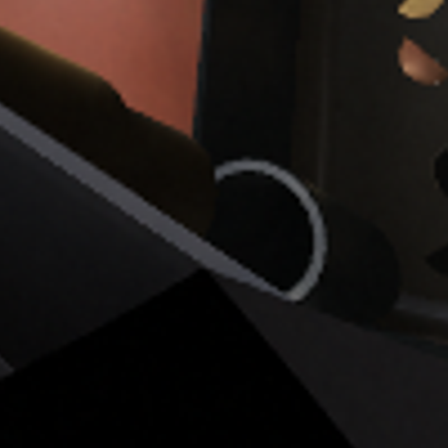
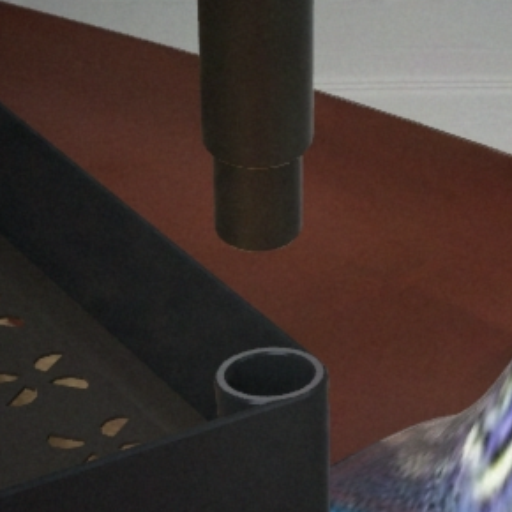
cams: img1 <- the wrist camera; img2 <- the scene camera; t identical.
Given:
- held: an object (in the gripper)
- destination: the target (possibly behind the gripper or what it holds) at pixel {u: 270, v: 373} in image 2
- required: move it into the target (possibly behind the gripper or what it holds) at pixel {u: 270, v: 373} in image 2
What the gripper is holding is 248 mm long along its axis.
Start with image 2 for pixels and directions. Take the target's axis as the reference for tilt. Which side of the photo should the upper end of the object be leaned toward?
The left.
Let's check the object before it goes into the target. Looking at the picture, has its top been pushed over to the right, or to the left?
Right
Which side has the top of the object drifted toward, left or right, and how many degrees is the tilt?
Right, 2°
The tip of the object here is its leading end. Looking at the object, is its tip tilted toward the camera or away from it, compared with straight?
away
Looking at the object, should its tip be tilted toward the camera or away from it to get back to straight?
toward
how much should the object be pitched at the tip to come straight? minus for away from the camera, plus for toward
+11°
